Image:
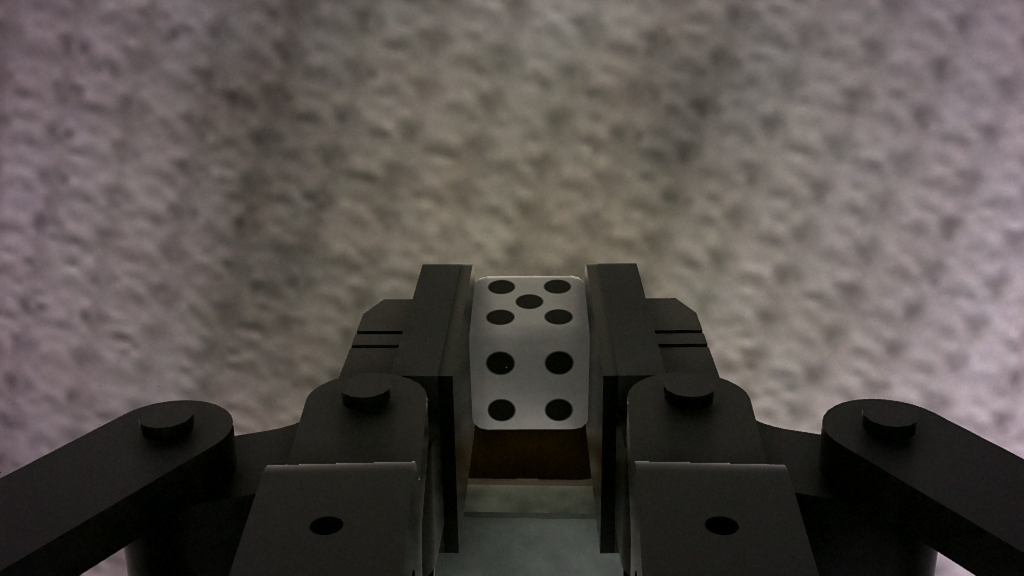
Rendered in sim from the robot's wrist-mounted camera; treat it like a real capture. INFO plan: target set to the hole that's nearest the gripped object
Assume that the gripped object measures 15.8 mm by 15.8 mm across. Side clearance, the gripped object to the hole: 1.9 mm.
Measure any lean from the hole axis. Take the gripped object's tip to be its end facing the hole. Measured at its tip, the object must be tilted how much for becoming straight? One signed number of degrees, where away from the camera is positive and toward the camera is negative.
-15°

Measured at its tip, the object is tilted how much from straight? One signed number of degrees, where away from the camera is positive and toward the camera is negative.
+15°

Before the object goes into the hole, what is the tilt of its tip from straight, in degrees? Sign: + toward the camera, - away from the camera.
-15°

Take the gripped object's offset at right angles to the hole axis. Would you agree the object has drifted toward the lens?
Yes

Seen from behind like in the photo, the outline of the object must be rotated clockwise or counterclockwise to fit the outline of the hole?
clockwise
